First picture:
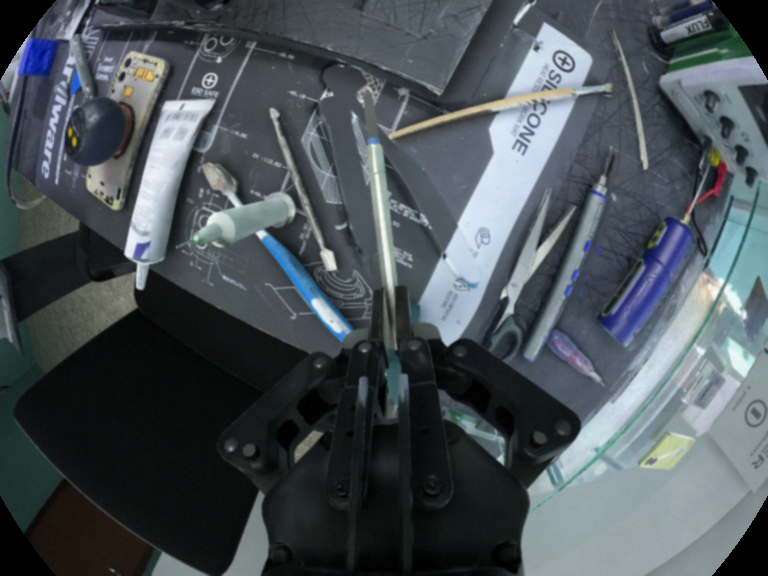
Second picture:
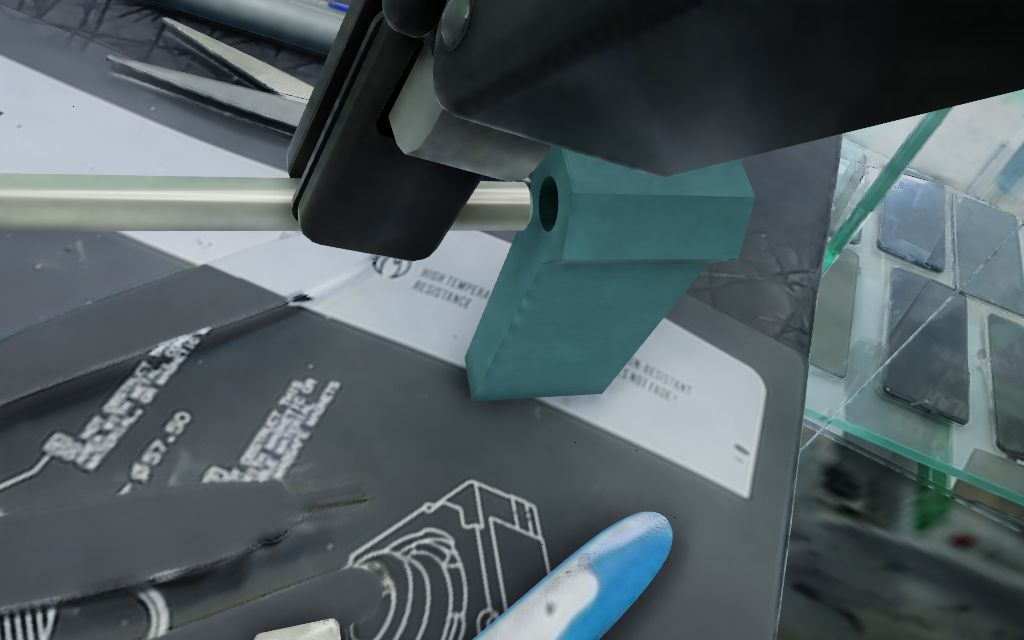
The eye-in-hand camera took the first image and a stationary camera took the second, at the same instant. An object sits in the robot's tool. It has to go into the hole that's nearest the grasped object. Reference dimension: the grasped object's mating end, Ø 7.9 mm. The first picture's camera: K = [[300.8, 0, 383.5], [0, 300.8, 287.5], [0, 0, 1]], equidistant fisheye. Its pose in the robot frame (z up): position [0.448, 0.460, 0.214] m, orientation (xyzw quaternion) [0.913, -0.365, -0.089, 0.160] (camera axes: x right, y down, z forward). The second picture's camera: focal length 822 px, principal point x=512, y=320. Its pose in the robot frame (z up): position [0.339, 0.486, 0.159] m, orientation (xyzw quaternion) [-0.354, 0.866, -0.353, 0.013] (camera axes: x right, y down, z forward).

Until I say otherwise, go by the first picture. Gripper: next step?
Move the object 3.1 mm right and 2.0 mm away from the camera. Then guide it straight in.
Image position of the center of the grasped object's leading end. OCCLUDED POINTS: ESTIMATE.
x=396, y=347
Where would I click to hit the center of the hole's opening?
x=402, y=352
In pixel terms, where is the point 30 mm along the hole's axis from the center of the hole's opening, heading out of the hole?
x=398, y=305
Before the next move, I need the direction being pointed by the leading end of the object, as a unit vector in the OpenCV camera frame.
[0.11, 0.93, 0.34]
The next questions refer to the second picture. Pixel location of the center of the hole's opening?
x=548, y=203
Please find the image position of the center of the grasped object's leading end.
x=526, y=206
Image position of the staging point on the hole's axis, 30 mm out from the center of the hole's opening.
x=372, y=200
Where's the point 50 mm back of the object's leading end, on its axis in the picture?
x=203, y=203
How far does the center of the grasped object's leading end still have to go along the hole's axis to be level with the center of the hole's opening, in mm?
5.1 mm
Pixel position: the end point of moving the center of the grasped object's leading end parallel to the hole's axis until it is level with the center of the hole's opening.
x=555, y=206
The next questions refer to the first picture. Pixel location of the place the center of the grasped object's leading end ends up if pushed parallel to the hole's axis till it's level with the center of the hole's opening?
x=397, y=354
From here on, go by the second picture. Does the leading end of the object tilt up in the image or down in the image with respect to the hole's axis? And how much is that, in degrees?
Up, 1 degree
